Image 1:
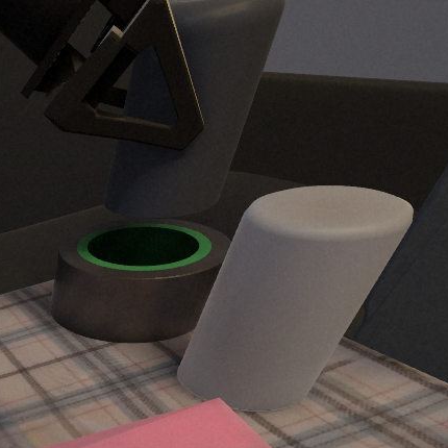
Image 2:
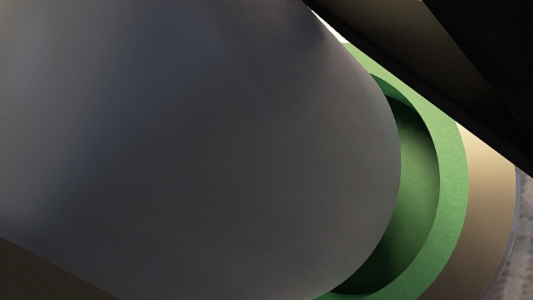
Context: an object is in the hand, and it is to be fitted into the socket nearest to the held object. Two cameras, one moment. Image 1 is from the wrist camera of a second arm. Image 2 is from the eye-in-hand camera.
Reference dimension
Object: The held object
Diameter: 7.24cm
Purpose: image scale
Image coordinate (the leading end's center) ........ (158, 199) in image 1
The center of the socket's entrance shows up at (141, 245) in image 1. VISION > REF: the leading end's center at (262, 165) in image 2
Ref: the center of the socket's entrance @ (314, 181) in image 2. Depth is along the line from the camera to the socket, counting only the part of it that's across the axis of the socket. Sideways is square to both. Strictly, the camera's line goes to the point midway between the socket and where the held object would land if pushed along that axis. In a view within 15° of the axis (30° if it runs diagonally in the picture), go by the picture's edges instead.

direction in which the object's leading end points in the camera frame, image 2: [0.42, 0.16, 0.89]
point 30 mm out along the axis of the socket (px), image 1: (153, 201)
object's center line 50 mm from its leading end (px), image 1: (182, 112)
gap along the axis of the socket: 31 mm

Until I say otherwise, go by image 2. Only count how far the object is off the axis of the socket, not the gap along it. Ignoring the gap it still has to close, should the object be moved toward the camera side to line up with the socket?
Yes
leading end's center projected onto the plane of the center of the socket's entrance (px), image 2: (305, 177)
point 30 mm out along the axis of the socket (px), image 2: (274, 170)
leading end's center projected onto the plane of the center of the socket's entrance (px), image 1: (146, 244)

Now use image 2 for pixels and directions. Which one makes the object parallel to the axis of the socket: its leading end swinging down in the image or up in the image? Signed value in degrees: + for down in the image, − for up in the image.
-1
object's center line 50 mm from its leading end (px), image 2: (143, 128)

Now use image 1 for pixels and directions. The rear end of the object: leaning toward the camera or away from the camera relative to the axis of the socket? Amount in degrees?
toward, 1 degree
